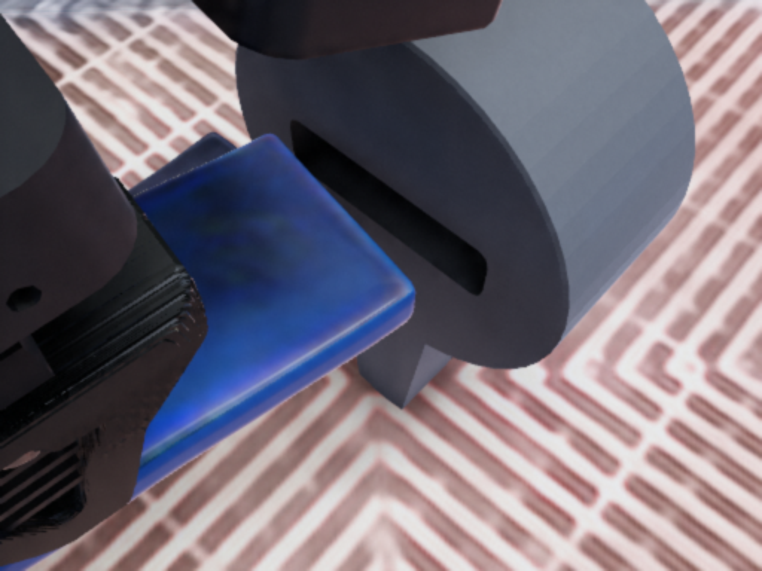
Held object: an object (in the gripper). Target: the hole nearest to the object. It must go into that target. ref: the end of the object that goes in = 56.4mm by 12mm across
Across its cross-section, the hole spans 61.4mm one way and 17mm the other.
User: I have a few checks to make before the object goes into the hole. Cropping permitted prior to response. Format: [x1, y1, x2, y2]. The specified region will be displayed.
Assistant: [210, 0, 640, 430]
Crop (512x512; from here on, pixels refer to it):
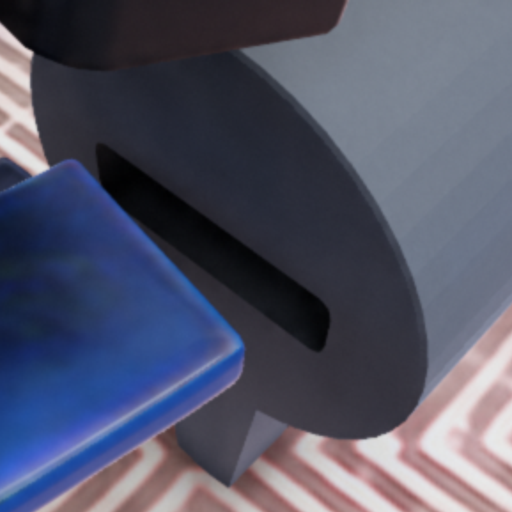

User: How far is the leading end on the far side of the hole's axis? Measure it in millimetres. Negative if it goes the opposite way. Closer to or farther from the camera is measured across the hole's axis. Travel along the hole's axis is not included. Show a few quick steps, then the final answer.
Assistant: Leading end at (158, 258), hole at (205, 244)
Gap along the axis ≈ 12.8 mm
Pushed straight in, it lands at (205, 219)
Its miss has a component of 16.2 px nearer to the camera
Scale that way ≈ 2.43 px/mm
Offset = 16.2 / 2.43 = 6.7 mm
Final answer: -6.7

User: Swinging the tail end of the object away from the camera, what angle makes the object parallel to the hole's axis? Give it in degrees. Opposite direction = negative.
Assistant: -3

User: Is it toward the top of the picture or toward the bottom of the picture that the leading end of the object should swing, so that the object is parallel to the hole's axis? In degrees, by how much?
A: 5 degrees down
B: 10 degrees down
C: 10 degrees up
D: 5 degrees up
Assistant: C

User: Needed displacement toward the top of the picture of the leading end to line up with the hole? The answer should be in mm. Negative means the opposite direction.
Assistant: -3.8

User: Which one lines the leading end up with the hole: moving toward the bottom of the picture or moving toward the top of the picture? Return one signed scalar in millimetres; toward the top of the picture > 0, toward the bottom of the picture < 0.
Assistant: -3.8

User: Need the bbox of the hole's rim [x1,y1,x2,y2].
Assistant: [93, 136, 333, 358]

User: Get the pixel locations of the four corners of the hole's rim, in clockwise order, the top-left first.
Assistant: (93, 136), (333, 308), (322, 358), (100, 192)

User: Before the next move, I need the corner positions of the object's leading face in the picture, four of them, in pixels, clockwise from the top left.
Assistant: (75, 151), (252, 340), (247, 375), (80, 190)

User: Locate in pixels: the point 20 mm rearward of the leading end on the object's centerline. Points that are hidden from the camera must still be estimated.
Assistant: (66, 310)

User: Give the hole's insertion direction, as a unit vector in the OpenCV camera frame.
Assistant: [0.68, -0.62, 0.40]

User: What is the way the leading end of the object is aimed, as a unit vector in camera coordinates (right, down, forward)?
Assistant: [0.80, -0.49, 0.35]

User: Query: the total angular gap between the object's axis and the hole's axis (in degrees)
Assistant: 10
